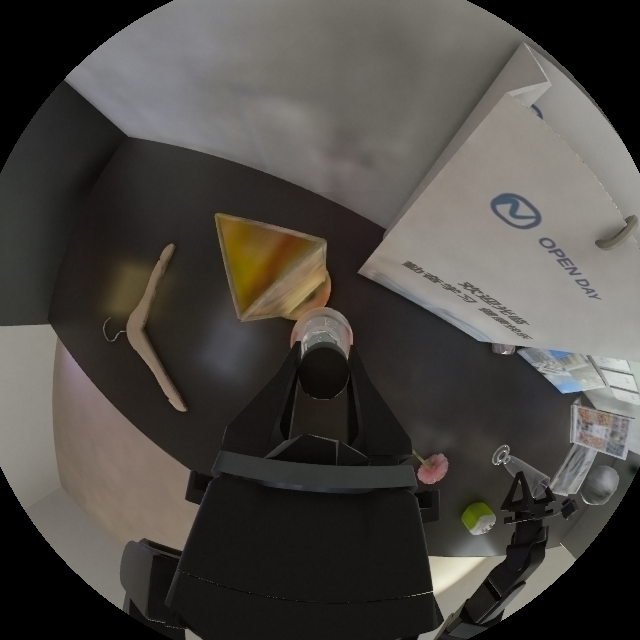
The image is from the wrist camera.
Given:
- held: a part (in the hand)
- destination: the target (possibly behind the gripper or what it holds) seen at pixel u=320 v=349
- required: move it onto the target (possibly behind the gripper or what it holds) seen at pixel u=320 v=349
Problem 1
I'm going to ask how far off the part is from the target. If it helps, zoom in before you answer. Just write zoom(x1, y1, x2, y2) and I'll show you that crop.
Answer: zoom(270, 320, 380, 430)
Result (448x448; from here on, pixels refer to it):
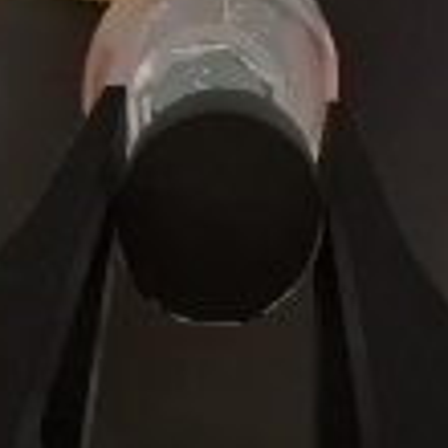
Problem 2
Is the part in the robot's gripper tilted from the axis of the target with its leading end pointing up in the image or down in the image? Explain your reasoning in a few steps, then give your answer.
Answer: Leading end at (219, 191)
10 mm back along its center line: (218, 212)
If it were straight, that would be at (219, 206)
The difference has a component of 6.0 px down in the image
At about 6.7 px/mm, that's 6.0 / 6.7 = 0.9 mm
Its rear end leans asin(0.9 / 10) = 5° that way, so its leading end points up in the image
Answer: Up
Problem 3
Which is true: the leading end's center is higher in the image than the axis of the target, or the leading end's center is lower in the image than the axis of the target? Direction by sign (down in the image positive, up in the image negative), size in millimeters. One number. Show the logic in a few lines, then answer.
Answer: Leading end at (219, 191), target at (206, 120)
Gap along the axis ≈ 30.8 mm
Pushed straight on, it lands at (220, 157)
Its miss has a component of 37.0 px down in the image
Scale that way ≈ 5.34 px/mm
Offset = 37.0 / 5.34 = 6.9 mm
Answer: 6.9
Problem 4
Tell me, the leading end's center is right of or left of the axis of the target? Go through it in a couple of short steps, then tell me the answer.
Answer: Leading end at (219, 191), target at (206, 120)
Gap along the axis ≈ 30.8 mm
Pushed straight on, it lands at (220, 157)
Its miss has a component of 14.4 px right
Scale that way ≈ 5.42 px/mm
Offset = 14.4 / 5.42 = 2.7 mm
Answer: Right
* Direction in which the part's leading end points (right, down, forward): [0.03, -0.11, 0.99]
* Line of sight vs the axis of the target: 8°
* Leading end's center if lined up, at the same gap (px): (202, 147)
